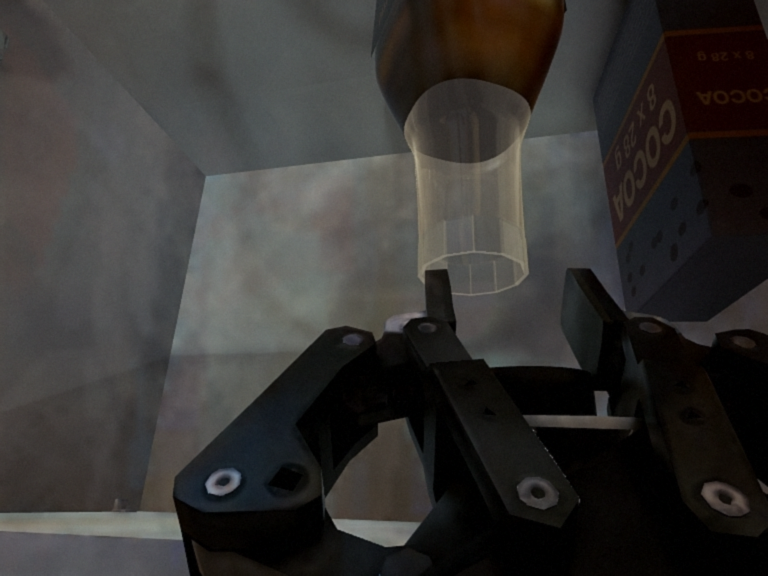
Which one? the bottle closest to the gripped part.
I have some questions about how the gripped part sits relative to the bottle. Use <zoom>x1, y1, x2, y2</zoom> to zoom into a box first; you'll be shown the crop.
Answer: <zoom>340, 130, 660, 450</zoom>
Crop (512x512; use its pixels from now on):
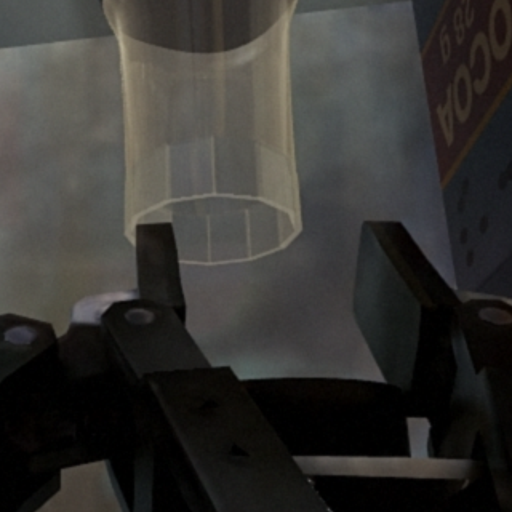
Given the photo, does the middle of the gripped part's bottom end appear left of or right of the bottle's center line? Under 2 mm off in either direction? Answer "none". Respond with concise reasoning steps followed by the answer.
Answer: Leading end at (282, 394), bottle at (211, 232)
Gap along the axis ≈ 34.0 mm
Pushed straight on, it lands at (271, 223)
Its miss has a component of 60.3 px right
Scale that way ≈ 5.11 px/mm
Offset = 60.3 / 5.11 = 11.8 mm
=> right
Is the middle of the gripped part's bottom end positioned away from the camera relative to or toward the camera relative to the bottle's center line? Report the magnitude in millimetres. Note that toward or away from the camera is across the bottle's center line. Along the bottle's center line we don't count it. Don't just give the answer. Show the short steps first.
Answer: Leading end at (282, 394), bottle at (211, 232)
Gap along the axis ≈ 34.0 mm
Pushed straight on, it lands at (271, 223)
Its miss has a component of 6.2 px toward the camera
Scale that way ≈ 2.03 px/mm
Offset = 6.2 / 2.03 = 3.1 mm
=> toward, 3.1 mm
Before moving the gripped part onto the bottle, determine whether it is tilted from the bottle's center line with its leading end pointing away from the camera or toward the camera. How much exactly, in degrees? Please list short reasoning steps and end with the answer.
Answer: If it were straight, the gripped part would be seen about 77° from end-on
It's seen about 83° from end-on
Its rear end leans 83 - 77 = 6° away from the camera, so its leading end points toward the camera
=> toward, 6°
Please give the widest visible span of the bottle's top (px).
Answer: 177 px
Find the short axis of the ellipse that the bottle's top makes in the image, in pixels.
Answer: 70 px
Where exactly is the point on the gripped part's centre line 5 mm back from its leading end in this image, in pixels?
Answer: (284, 422)
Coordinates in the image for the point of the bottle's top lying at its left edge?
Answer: (125, 237)
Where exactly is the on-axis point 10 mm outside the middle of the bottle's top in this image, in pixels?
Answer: (213, 278)
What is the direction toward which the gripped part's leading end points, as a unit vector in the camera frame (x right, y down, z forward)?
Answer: [0.01, -0.96, 0.30]
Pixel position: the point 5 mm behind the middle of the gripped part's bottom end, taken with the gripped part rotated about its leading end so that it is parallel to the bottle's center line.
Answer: (284, 422)
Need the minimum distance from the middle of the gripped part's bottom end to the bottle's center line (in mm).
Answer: 12.2 mm
